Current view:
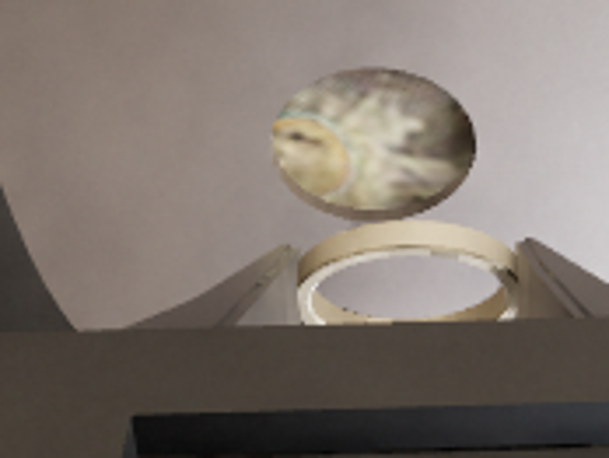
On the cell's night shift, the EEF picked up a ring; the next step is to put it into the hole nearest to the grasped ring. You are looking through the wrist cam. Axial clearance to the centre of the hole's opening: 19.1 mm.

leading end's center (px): [408, 275]
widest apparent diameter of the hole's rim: 206 px
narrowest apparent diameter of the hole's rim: 153 px
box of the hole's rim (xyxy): [270, 67, 475, 221]
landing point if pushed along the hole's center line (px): [408, 160]
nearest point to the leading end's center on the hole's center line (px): [369, 262]

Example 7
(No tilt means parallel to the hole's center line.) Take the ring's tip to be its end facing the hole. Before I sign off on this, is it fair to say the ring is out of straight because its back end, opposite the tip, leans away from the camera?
Yes

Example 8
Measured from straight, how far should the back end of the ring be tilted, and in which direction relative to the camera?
14°, toward the camera

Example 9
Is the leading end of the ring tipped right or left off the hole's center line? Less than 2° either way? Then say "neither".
neither

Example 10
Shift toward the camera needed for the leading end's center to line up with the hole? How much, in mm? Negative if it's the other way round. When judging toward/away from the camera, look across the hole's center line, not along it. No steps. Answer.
+2.4

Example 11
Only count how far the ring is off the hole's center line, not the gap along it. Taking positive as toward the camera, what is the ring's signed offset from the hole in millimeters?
-2.4 mm
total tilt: 14°
